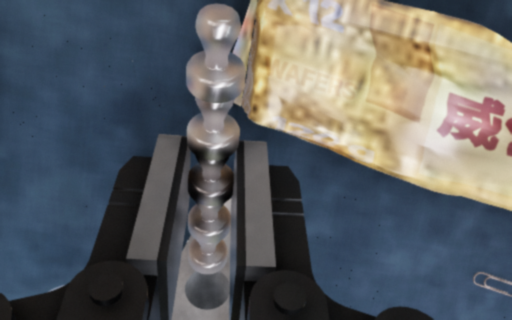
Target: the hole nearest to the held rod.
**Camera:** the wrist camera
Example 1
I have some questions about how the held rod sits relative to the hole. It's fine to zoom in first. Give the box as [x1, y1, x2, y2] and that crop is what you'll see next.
[110, 120, 310, 320]
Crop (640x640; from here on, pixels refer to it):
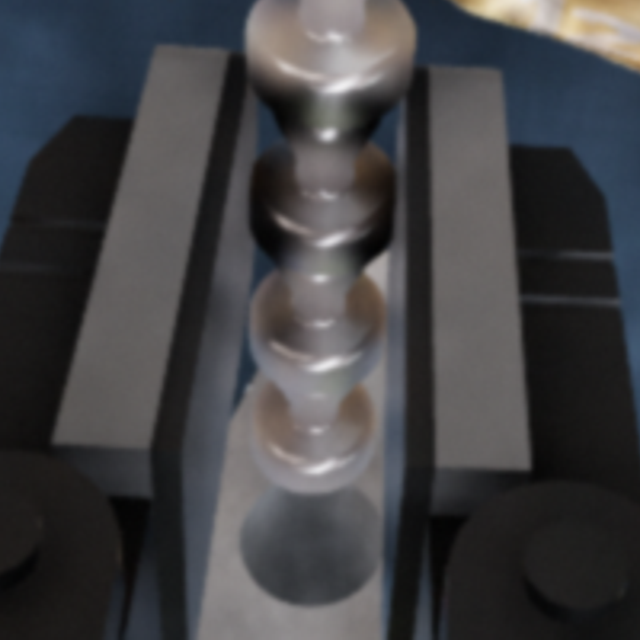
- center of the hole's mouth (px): [312, 538]
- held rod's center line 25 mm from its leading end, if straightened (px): [316, 271]
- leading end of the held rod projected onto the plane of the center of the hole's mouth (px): [310, 553]
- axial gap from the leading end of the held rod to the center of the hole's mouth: 21 mm
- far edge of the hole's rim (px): [314, 474]
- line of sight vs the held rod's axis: 31°
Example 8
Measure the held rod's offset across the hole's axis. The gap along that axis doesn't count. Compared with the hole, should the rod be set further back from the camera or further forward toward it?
Further back
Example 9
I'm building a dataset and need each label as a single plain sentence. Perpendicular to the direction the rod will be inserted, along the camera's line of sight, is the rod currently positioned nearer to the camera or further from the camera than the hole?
It is positioned nearer to the camera.
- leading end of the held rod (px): [312, 442]
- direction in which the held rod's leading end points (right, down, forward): [-0.10, 0.67, 0.74]
